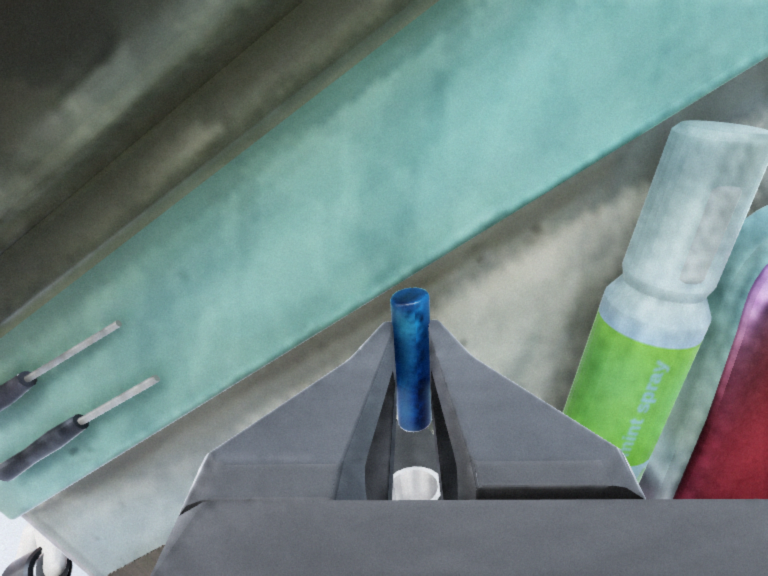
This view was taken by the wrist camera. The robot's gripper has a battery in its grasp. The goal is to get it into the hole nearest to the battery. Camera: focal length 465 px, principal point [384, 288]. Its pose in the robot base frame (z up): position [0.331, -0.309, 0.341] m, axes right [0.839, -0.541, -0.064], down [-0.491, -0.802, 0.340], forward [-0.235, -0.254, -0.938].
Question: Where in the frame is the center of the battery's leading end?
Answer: [415, 421]
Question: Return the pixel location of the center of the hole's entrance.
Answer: [412, 487]
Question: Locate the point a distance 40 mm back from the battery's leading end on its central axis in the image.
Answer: [408, 304]
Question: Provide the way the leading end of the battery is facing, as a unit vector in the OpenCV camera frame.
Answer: [0.07, 0.90, 0.42]
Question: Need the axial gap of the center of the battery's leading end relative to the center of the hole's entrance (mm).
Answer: 22.6 mm
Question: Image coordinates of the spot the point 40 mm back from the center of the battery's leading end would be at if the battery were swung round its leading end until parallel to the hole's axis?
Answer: [400, 299]
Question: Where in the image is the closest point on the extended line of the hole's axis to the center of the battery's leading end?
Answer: [404, 427]
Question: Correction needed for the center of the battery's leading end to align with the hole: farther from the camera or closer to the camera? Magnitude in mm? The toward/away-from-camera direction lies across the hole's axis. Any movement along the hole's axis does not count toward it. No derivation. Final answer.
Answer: Closer, 2.3 mm
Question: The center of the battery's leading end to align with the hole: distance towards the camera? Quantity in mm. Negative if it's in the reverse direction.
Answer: 2.3
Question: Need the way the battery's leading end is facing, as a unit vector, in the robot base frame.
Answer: [-0.48, -0.87, -0.09]
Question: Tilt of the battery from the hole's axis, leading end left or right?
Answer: Left
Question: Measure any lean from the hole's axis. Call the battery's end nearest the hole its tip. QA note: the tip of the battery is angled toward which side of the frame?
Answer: Left
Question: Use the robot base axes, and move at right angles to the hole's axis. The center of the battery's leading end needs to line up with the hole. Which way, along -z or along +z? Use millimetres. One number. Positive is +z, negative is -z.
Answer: 2.6
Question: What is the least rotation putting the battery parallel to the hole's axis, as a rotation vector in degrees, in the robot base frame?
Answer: [-5, 2, 3]
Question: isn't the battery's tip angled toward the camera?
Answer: no
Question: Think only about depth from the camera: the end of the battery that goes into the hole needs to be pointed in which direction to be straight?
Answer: Toward the camera
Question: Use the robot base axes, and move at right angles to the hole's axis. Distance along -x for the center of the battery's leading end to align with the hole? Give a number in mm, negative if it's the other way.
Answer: 2.8
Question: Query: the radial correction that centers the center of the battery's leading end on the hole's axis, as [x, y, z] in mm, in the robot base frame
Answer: [-2.8, 1.4, 2.6]
